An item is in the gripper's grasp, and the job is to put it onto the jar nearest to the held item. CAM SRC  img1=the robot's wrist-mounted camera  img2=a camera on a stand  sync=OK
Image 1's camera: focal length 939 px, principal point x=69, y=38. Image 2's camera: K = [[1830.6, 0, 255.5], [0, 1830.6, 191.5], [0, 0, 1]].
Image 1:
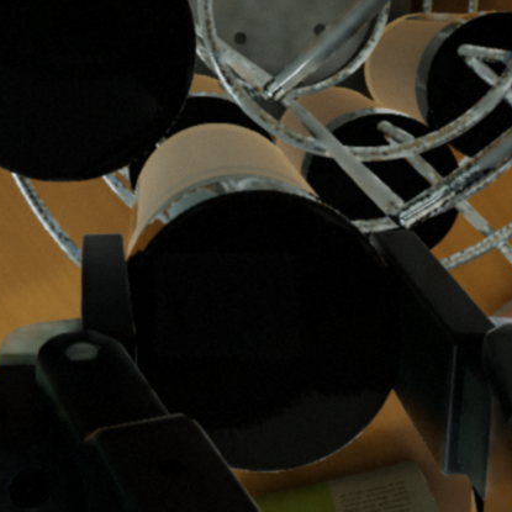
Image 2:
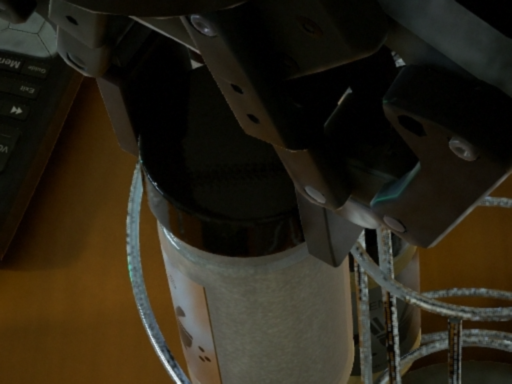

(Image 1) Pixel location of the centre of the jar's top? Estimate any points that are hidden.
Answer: x=242, y=291
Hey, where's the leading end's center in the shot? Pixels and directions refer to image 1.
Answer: x=249, y=309
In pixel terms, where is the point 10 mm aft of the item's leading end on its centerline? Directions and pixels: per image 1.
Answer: x=258, y=327
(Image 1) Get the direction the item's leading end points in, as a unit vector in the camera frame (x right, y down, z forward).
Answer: [0.04, 0.00, 1.00]
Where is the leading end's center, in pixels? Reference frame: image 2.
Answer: x=244, y=172
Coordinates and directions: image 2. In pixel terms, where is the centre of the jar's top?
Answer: x=247, y=192
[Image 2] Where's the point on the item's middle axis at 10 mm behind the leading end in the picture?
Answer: x=244, y=144
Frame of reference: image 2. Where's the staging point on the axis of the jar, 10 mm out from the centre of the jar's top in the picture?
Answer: x=243, y=165
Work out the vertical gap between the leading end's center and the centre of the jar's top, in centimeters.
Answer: 0.83 cm
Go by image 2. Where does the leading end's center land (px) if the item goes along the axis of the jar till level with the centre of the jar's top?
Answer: x=248, y=194
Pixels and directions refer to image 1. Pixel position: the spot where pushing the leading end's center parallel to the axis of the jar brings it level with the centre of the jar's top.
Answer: x=244, y=293
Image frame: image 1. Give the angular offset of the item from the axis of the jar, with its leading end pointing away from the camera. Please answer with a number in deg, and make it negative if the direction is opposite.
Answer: +2
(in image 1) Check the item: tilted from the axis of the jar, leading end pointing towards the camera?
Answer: No
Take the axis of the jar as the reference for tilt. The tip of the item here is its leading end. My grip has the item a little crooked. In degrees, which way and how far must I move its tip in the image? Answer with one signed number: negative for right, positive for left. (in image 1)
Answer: -4°
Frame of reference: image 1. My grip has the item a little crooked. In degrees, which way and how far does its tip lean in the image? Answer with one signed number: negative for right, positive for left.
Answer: 4°
